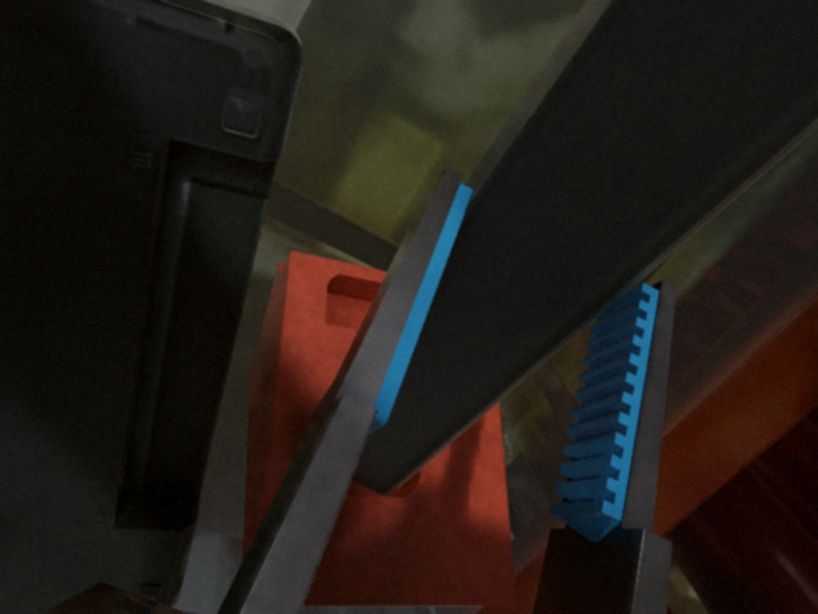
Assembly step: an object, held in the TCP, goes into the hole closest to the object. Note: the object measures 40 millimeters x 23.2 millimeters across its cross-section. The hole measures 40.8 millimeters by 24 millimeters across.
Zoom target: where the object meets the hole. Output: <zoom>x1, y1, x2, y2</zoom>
<zoom>170, 220, 560, 610</zoom>
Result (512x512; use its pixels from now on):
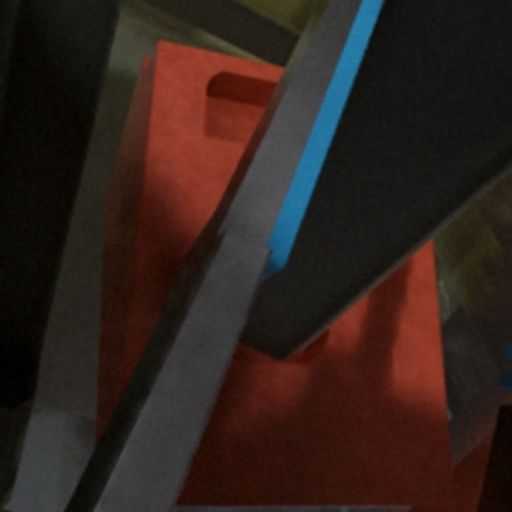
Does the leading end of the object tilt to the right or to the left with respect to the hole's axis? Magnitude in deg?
1° left
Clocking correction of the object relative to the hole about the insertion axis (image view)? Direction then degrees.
CCW 19 deg
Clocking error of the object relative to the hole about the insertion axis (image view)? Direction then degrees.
CW 19 deg
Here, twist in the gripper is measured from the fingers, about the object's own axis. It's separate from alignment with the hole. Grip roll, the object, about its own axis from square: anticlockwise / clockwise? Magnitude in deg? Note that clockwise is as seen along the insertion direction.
0°
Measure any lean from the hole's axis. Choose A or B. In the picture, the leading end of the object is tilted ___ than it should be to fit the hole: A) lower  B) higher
A
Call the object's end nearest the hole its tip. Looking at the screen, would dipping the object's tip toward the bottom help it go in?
No
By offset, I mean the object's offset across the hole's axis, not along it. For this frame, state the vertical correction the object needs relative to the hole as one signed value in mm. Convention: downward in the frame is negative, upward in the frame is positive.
-1.5 mm
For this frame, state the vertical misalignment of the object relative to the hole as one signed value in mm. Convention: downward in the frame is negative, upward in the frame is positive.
+1.5 mm
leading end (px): x=245, y=302
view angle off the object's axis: 30°
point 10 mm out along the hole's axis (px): x=274, y=308
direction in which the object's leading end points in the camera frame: [-0.41, 0.57, 0.71]
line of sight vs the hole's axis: 23°
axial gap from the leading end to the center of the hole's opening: 6.8 mm
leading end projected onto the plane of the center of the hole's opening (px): x=237, y=308
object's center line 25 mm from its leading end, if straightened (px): x=278, y=278
